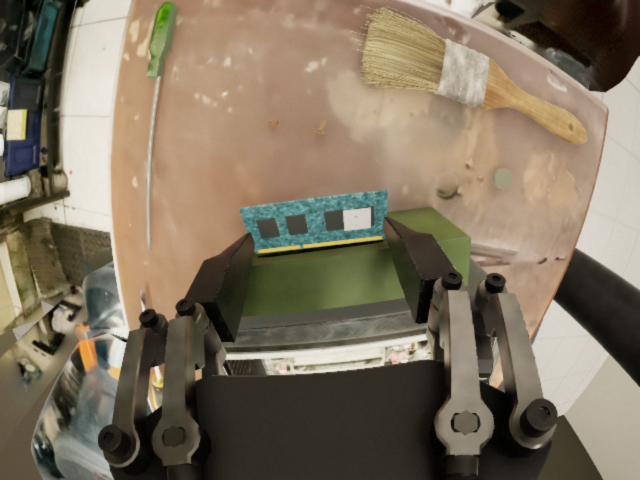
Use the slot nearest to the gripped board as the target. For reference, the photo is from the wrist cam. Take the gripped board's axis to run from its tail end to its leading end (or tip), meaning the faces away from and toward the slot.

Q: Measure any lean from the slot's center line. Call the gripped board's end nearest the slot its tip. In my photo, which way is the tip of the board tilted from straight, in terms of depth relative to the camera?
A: Away from the camera

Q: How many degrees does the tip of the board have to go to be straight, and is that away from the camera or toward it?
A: 23°, toward the camera

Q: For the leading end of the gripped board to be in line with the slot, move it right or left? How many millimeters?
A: 1 mm right

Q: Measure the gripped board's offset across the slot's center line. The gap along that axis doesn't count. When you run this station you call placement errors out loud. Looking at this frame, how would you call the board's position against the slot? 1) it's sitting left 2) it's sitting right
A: 1

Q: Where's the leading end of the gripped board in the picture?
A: (319, 246)

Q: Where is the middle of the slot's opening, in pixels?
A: (321, 248)

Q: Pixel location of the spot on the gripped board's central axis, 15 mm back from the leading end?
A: (316, 224)

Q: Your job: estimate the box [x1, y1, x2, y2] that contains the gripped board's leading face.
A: [256, 237, 385, 254]

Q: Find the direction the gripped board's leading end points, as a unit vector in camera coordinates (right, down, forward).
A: [0.12, 0.71, 0.69]

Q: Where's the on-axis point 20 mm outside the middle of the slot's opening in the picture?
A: (316, 211)

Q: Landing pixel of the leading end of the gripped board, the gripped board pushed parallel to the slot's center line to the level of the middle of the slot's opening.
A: (320, 249)
